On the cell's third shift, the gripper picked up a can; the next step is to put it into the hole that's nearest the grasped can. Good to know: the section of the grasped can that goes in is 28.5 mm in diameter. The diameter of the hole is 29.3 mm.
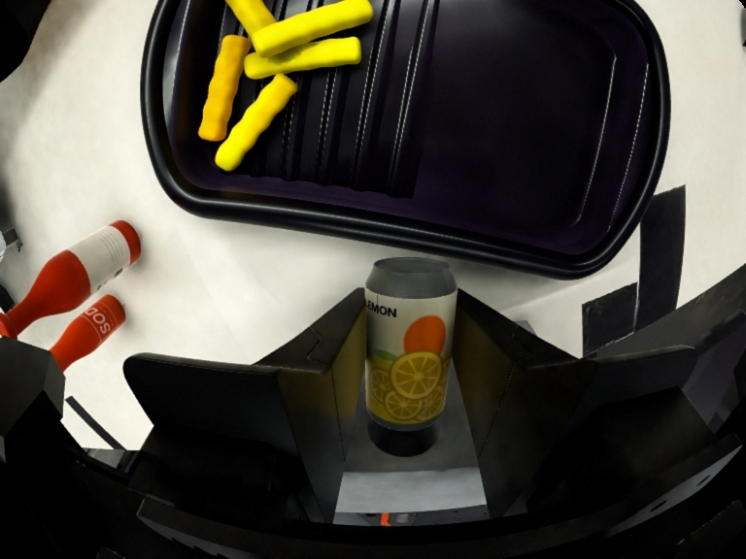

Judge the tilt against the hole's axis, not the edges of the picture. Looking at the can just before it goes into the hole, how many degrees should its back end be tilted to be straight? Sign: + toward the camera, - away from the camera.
+12°
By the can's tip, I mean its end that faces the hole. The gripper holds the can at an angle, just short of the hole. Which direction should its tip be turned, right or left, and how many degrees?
Left, 2 degrees
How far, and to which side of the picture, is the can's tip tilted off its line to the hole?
2° to the right
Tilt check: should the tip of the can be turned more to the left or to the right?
left
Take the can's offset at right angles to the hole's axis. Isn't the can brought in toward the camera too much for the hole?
Yes
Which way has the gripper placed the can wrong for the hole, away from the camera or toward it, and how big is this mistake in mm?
Toward the camera, 1.8 mm.
